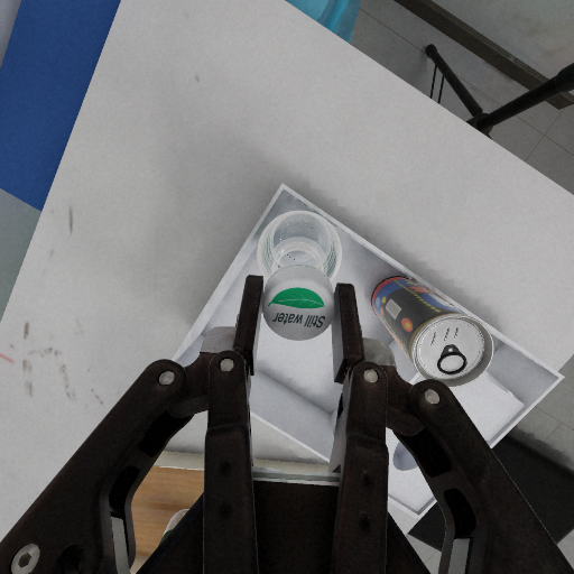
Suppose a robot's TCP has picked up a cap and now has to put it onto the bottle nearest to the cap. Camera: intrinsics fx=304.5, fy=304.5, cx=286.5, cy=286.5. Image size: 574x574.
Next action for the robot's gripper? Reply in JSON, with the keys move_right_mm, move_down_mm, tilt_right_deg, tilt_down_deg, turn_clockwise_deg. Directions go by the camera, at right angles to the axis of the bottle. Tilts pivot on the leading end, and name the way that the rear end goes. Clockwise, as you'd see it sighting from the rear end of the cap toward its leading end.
{"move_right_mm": -0.7, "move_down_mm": -9.6, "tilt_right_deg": -1, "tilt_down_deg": -11, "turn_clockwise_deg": 0}
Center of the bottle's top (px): x=297, y=272
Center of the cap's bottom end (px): x=298, y=294
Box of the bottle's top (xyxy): [271, 246, 323, 298]
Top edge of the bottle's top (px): x=297, y=246
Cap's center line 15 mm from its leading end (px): x=298, y=310
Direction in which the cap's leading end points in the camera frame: [0.03, -0.42, 0.91]

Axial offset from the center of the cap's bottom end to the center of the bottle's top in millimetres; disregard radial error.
Can't tell exactly from nearly end-on: probably 1 to 16 mm. A look from the side would help.
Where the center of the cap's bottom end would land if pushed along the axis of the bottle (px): x=298, y=292
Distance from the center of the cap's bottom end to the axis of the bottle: 9.7 mm
